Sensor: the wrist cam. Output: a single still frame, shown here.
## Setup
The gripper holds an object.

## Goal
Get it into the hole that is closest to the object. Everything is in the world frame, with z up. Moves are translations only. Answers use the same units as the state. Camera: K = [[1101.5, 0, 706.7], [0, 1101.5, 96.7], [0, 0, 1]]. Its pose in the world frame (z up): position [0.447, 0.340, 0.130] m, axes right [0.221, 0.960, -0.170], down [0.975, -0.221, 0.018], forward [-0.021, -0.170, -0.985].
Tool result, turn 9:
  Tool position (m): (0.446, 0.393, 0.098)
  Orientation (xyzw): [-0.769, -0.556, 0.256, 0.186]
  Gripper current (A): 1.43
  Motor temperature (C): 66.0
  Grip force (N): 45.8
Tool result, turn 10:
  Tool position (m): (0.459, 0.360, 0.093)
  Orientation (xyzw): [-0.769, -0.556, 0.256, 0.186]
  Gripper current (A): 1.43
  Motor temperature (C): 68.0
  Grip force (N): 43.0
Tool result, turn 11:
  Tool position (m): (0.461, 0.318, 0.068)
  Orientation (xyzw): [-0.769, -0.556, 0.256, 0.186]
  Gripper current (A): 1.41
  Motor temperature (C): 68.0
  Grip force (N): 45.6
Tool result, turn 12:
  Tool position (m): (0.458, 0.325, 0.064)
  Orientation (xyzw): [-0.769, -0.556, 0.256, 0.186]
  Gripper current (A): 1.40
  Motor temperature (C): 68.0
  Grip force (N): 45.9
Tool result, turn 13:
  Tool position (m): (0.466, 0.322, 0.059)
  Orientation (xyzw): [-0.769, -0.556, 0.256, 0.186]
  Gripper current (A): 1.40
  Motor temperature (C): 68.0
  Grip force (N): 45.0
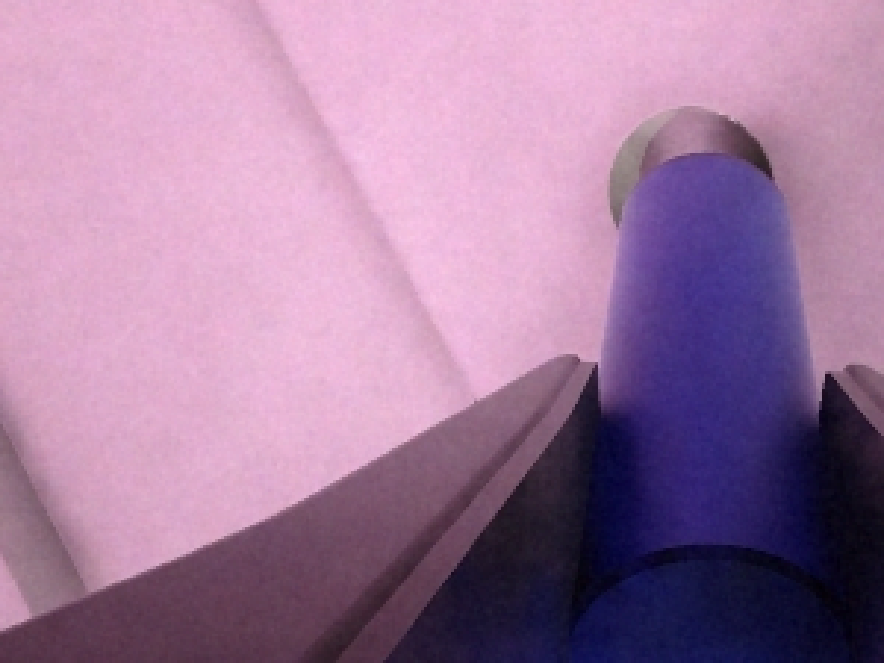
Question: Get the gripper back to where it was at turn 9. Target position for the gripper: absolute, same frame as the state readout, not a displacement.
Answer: (0.446, 0.393, 0.098)
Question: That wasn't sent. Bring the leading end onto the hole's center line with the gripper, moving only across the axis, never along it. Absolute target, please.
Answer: (0.463, 0.320, 0.059)
